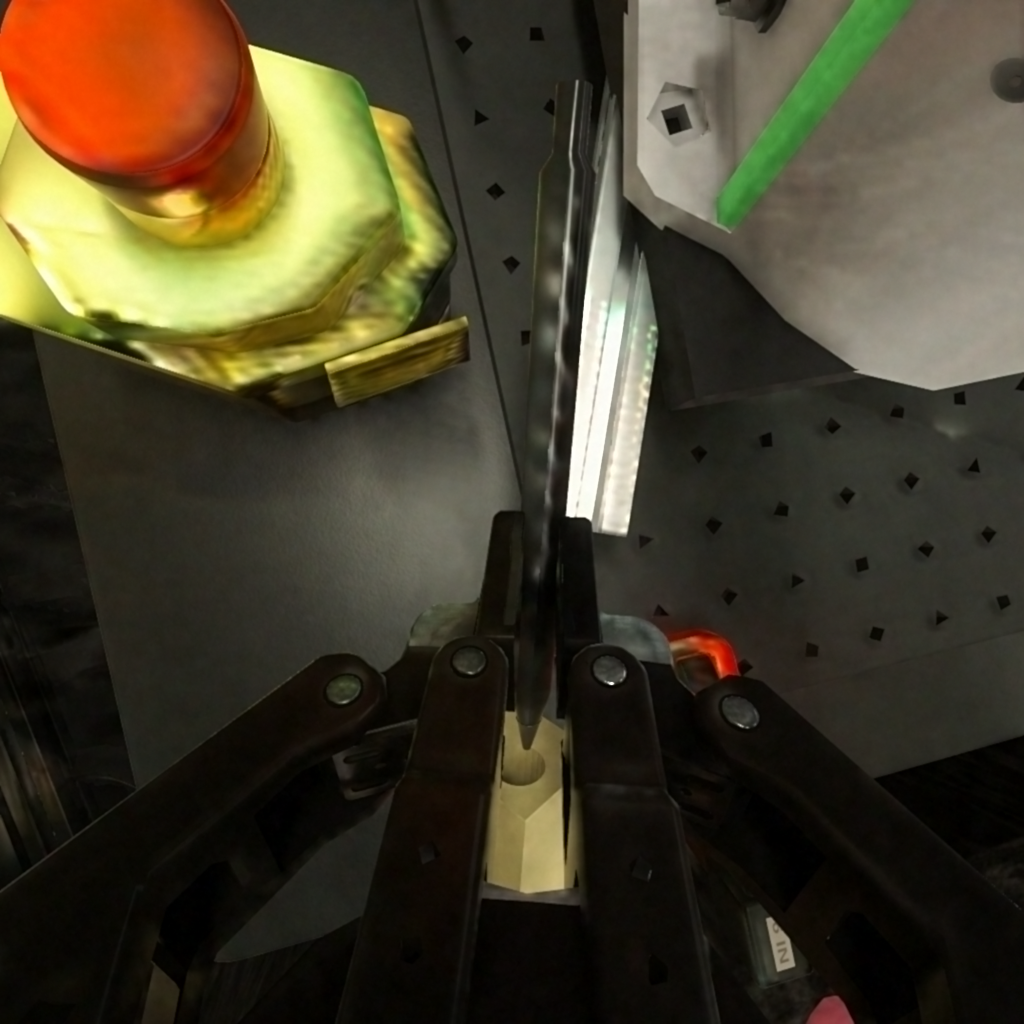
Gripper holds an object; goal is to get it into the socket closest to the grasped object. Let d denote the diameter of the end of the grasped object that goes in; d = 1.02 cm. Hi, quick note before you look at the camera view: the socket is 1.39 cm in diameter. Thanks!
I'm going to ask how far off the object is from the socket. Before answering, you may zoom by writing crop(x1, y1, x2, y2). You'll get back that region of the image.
crop(380, 580, 630, 830)
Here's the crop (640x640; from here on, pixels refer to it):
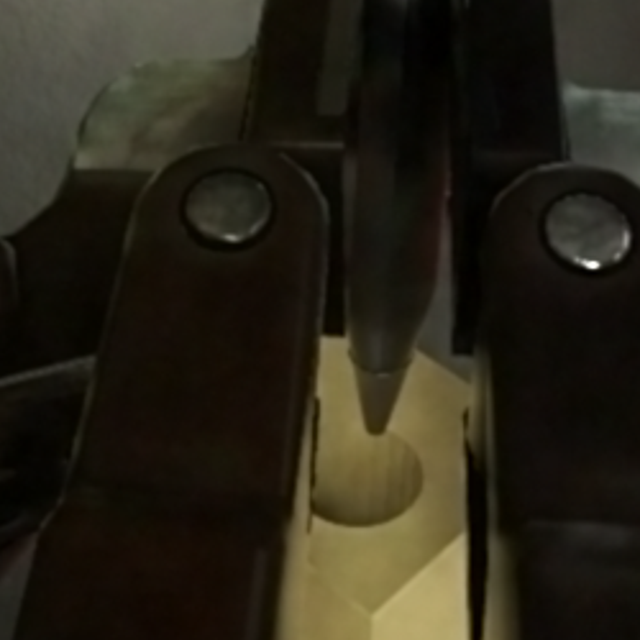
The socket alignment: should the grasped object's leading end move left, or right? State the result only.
left
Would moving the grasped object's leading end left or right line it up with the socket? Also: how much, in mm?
2 mm left
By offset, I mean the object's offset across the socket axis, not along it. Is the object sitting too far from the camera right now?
Yes
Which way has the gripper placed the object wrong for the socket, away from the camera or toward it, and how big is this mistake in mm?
Away from the camera, 3 mm.
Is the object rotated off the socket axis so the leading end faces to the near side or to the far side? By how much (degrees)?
0°
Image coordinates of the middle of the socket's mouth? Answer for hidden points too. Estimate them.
(354, 471)
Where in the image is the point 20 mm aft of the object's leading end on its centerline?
(387, 268)
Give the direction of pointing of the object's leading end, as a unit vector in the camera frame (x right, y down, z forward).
[-0.05, 0.92, 0.39]
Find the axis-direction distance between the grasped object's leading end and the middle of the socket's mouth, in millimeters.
3
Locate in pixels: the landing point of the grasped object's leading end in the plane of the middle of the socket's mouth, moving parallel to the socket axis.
(373, 450)
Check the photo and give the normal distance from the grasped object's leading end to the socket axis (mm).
4
